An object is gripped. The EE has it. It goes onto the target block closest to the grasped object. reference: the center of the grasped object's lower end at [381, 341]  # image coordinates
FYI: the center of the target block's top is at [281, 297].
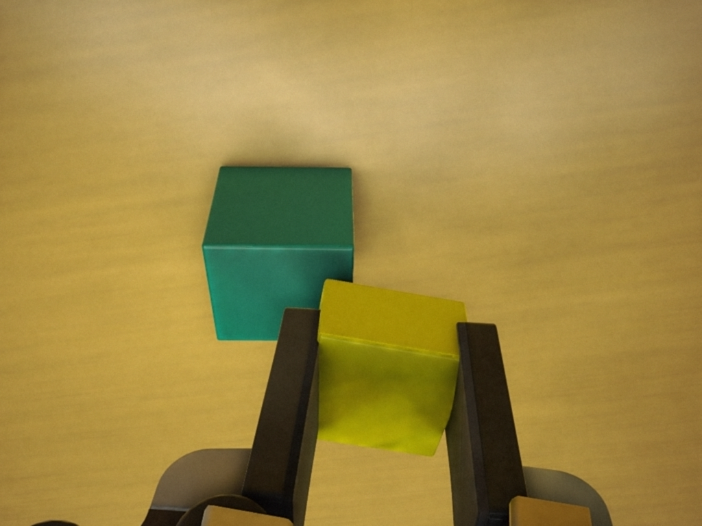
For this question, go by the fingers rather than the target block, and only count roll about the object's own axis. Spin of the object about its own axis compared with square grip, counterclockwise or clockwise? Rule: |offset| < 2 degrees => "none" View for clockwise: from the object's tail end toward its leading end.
Clockwise

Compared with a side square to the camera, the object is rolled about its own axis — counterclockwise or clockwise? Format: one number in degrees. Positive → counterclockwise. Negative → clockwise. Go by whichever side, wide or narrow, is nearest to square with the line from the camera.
-11.5

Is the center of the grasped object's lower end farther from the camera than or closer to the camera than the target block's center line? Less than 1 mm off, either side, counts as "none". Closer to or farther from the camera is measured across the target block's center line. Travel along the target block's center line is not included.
none

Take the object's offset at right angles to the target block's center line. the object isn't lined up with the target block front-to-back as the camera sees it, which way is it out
forward, toward the camera

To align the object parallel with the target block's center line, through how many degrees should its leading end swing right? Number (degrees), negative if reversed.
-3.5

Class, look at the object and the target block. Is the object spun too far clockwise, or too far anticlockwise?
clockwise

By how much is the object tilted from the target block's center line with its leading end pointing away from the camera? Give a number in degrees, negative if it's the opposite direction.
5.7

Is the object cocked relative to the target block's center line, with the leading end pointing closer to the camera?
No
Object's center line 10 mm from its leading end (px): [380, 379]
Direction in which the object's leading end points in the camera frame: [0.04, -0.59, 0.81]

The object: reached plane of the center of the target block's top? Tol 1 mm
No
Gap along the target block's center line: 12.3 mm
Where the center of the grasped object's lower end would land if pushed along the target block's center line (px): [378, 295]
